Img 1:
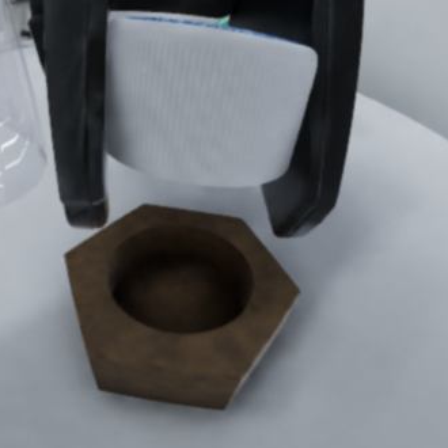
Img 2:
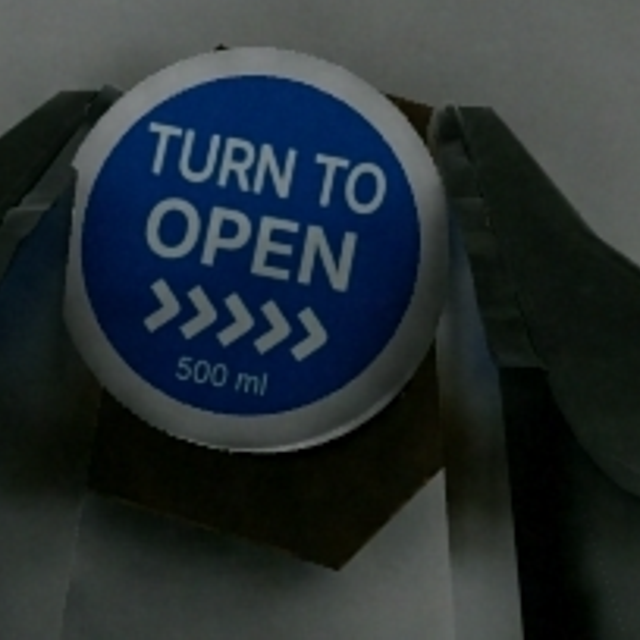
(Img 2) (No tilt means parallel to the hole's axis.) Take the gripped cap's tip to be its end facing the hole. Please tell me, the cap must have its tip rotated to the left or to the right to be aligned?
To the left.
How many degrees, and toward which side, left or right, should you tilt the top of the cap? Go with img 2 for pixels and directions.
2 degrees, right
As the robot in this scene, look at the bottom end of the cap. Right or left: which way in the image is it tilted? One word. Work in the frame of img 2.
right
